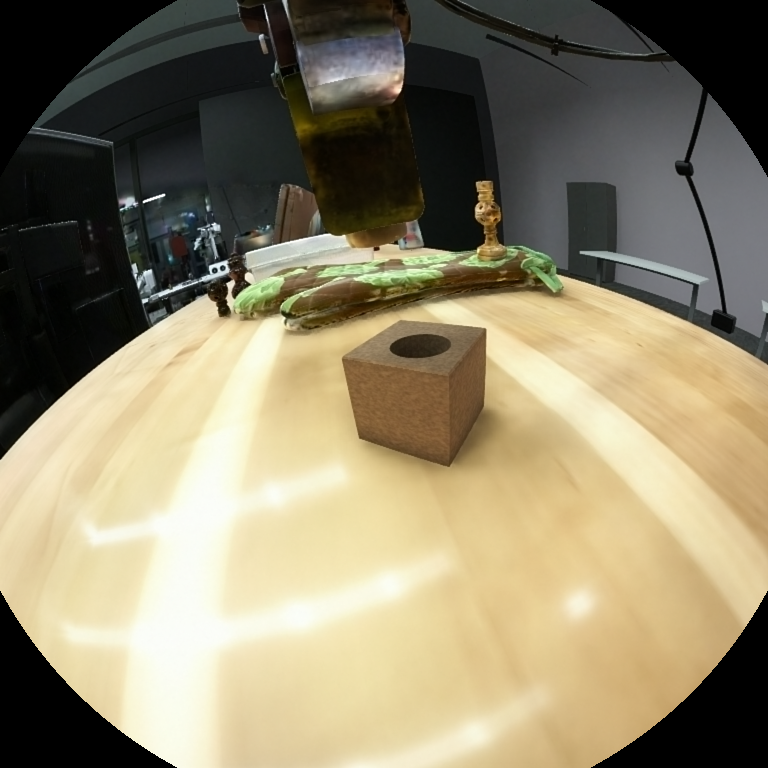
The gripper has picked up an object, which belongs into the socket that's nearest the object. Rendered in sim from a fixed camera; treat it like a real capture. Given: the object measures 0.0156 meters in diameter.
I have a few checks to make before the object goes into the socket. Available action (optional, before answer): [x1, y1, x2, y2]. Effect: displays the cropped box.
[270, 200, 470, 400]
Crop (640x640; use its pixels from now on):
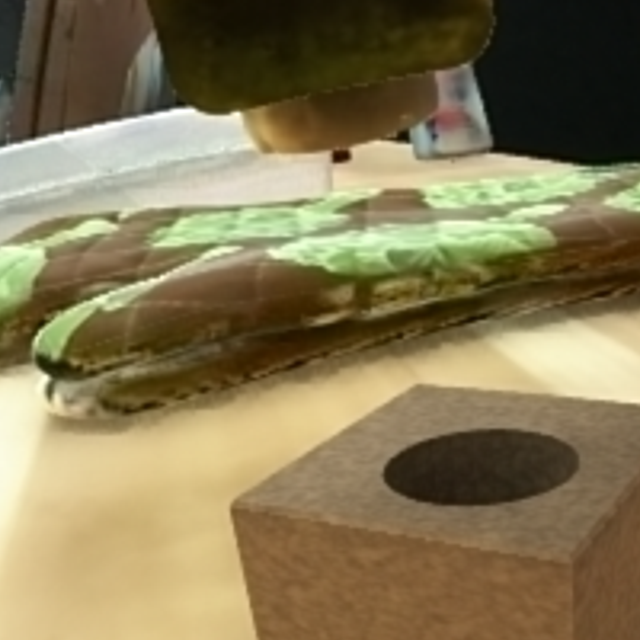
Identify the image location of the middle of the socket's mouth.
(481, 464)
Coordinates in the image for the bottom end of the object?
(347, 132)
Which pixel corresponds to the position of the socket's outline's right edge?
(579, 454)
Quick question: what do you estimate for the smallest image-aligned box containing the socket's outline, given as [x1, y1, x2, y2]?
[383, 429, 580, 506]
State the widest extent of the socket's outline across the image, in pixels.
198 px
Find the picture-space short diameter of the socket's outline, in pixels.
75 px
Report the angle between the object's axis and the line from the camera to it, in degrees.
76 degrees
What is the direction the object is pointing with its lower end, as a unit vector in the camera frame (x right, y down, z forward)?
[0.20, 0.73, 0.66]
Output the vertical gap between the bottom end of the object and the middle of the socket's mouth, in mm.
28.5 mm
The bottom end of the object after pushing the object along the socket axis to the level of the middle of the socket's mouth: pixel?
(389, 459)
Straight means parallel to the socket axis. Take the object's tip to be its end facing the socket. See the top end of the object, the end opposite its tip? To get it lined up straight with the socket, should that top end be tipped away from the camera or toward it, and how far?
Away from the camera, 13 degrees.
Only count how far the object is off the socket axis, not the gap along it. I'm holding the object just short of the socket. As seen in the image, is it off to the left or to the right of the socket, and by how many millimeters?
To the left, 7.8 mm
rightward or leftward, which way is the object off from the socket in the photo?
leftward
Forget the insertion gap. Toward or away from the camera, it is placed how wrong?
Too far away from the camera
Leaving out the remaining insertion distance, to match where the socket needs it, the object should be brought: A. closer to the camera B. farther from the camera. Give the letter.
A
